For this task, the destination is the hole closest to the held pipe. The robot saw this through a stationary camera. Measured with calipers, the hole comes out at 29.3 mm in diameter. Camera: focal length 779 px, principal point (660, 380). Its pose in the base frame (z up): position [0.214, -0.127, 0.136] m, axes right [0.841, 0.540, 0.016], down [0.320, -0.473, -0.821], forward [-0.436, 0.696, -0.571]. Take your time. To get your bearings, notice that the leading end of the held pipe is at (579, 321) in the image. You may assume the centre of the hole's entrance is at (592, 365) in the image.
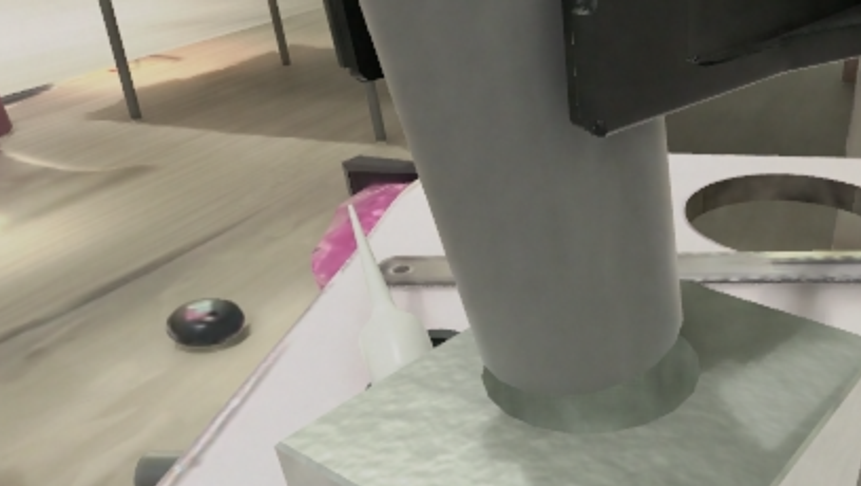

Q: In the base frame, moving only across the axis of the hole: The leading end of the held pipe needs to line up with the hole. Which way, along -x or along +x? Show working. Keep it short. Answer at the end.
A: Move right ≈ 1.4 mm, along [0.78, 0.62, 0.00]
Move to the far side ≈ 0.8 mm, along [-0.62, 0.78, 0.00]
x: 1.4 × 0.78 + 0.8 × -0.62 = 0.6 mm
Answer: +x

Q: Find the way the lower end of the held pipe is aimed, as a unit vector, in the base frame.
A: [0.00, 0.20, -0.98]

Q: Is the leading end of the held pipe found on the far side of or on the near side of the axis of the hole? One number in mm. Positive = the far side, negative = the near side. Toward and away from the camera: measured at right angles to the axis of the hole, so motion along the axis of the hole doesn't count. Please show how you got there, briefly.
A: Lower end at (579, 321), hole at (592, 365)
Gap along the axis ≈ 7.5 mm
Pushed straight in, it lands at (581, 369)
Its miss has a component of 3.4 px to the near side
Scale that way ≈ 4.11 px/mm
Offset = 3.4 / 4.11 = 0.8 mm
Answer: -0.8

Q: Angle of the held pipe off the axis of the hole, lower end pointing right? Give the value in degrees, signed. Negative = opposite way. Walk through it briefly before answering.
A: Lower end at (579, 321)
30 mm back along its center line: (532, 98)
If it were straight, that would be at (567, 80)
The difference has a component of 35.1 px left
At about 9.57 px/mm, that's 35.1 / 9.57 = 3.7 mm
Its upper end leans asin(3.7 / 30) = 7° that way, so its lower end points right
Answer: +7

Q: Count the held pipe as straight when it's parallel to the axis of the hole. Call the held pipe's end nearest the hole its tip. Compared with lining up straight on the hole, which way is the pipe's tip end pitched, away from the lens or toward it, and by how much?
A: Away from the lens, 9°

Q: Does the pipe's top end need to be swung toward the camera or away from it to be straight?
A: The top end needs to be swung away from the camera.

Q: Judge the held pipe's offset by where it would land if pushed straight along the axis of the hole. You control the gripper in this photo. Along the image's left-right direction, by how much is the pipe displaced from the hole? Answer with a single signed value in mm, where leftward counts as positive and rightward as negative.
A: +1.4 mm

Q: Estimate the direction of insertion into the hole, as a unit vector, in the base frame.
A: [0.00, 0.00, -1.00]

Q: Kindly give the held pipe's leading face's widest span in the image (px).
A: 208

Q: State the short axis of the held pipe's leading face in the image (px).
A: 131

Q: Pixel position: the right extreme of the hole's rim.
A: (699, 361)

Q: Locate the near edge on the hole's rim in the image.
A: (596, 434)

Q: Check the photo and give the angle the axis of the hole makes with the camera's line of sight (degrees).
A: 56

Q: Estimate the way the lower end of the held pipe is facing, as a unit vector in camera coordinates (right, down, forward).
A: [0.09, 0.71, 0.70]

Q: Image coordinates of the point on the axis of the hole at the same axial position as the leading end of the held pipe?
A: (590, 318)
